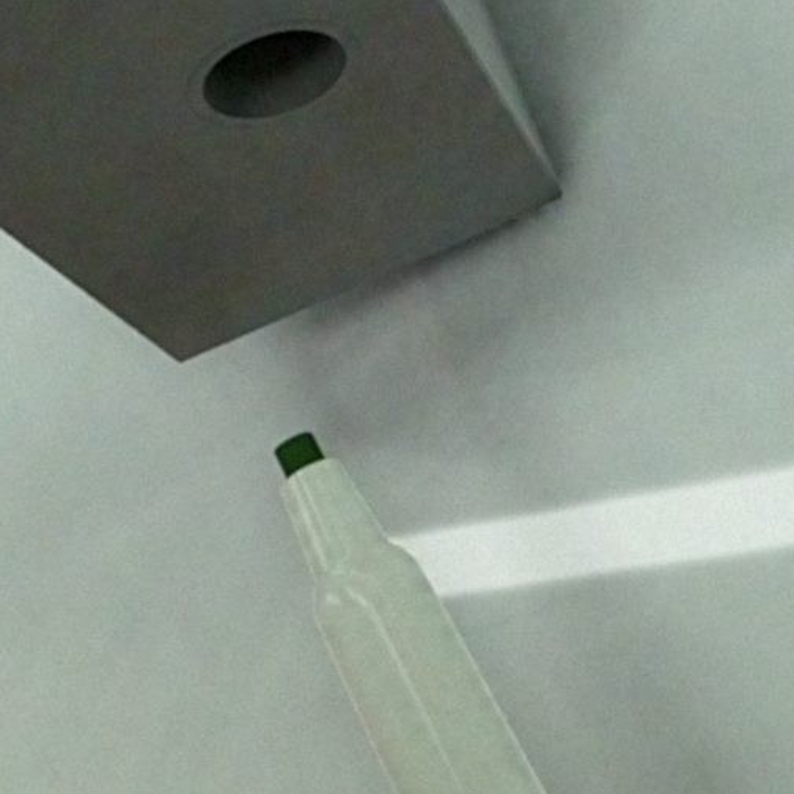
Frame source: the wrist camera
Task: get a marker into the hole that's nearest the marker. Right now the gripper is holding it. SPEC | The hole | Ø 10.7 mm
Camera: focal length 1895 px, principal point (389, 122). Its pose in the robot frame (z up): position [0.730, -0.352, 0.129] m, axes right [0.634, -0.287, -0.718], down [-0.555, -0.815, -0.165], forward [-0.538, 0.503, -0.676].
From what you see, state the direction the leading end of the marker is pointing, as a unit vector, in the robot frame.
[-0.07, 0.98, 0.18]

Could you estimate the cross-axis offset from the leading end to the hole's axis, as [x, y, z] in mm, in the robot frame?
[7.1, 0.0, -1.5]

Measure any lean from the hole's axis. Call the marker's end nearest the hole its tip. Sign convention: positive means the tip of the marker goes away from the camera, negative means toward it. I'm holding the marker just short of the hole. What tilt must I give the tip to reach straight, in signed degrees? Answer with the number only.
5

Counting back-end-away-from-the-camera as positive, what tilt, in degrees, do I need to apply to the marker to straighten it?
-5 degrees

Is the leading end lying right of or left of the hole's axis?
Left

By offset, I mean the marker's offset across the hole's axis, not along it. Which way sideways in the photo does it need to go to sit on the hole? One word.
right

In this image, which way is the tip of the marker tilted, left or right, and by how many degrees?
Left, 10 degrees

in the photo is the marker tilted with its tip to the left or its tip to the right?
left

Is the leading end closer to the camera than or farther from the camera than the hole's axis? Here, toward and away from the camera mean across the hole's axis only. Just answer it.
Farther

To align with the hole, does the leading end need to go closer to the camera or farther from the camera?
Closer

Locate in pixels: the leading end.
(293, 443)

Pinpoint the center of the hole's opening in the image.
(275, 75)

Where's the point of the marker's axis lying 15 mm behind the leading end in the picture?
(395, 646)

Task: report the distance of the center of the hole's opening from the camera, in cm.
13.7 cm

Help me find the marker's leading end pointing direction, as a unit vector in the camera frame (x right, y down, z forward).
[-0.45, -0.79, 0.41]

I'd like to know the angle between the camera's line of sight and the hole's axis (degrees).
57

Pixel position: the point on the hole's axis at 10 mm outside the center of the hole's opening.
(311, 191)

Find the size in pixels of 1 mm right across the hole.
13.9

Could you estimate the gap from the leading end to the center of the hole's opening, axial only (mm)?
25.9

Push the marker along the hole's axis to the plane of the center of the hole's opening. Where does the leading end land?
(201, 126)

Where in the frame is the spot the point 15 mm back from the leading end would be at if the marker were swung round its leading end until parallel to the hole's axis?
(355, 658)

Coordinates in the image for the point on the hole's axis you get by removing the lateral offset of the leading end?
(376, 393)

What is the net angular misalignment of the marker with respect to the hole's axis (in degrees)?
11
